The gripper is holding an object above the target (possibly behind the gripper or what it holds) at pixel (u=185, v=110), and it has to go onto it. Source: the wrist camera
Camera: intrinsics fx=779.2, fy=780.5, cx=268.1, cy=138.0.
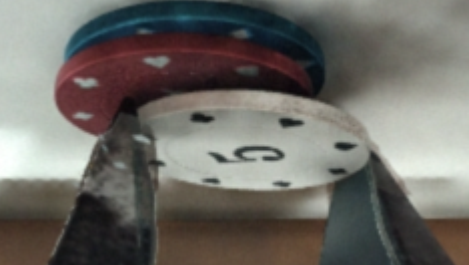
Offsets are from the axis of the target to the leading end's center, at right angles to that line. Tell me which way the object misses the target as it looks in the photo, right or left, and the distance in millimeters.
Right, 10 millimeters

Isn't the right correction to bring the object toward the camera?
Yes

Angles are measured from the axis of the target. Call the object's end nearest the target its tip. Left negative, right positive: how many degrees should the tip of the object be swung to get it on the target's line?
-3°

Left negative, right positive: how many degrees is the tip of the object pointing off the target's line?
3°

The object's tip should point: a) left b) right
a
